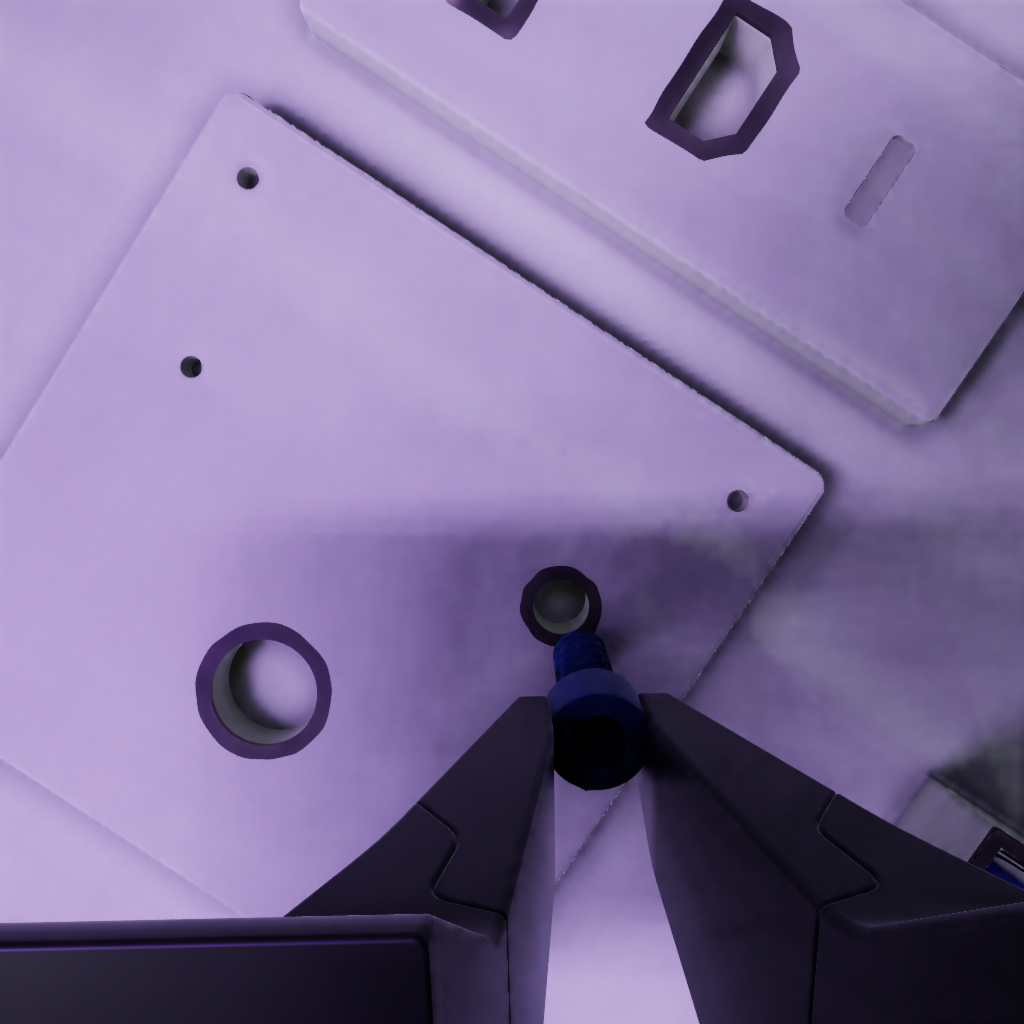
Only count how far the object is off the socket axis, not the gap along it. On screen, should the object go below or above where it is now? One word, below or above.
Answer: above
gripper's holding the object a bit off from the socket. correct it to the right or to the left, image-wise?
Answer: to the left
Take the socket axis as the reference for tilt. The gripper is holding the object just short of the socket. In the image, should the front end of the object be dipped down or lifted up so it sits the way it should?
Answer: down
